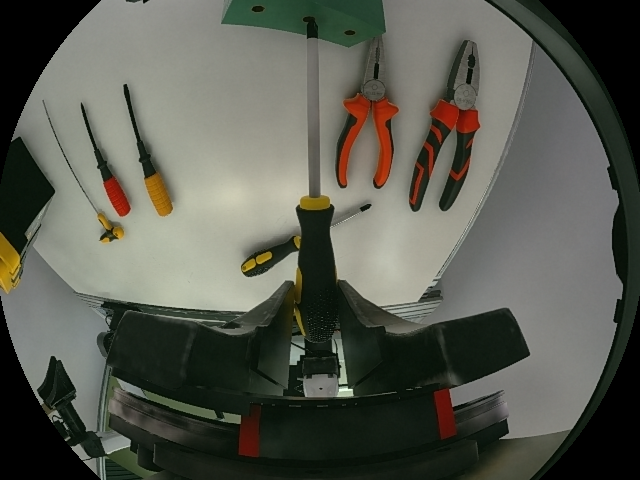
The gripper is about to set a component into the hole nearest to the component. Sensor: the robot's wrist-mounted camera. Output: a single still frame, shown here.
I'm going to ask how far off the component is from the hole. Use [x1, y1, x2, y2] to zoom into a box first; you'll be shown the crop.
[250, 0, 350, 100]
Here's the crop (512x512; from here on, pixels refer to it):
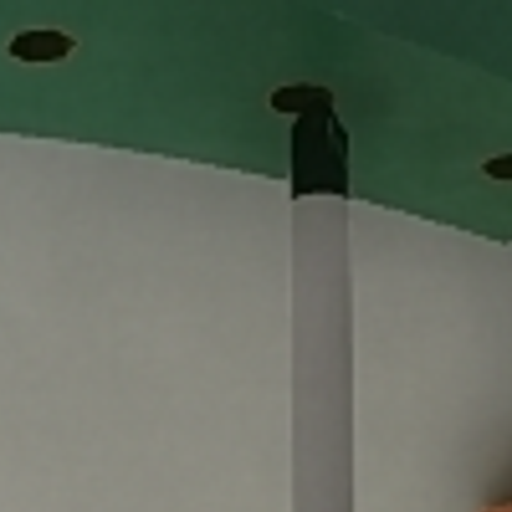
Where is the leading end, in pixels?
(318, 101)
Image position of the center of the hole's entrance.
(301, 99)
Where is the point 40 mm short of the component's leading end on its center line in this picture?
(322, 415)
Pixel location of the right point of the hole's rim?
(333, 99)
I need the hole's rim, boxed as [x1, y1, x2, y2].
[269, 84, 333, 114]
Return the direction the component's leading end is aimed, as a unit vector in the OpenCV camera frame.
[-0.01, -0.92, -0.39]
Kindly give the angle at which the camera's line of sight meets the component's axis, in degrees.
57°
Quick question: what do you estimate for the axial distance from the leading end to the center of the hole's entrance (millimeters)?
3 mm
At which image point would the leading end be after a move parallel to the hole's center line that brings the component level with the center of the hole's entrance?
(318, 81)
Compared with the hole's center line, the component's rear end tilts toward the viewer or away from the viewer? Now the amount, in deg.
away, 1°
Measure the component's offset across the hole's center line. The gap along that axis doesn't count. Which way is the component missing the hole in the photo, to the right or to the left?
It's missing it to the right.
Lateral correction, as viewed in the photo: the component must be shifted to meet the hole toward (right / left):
Left
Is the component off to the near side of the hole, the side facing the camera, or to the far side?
near
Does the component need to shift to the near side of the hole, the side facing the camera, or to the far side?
far
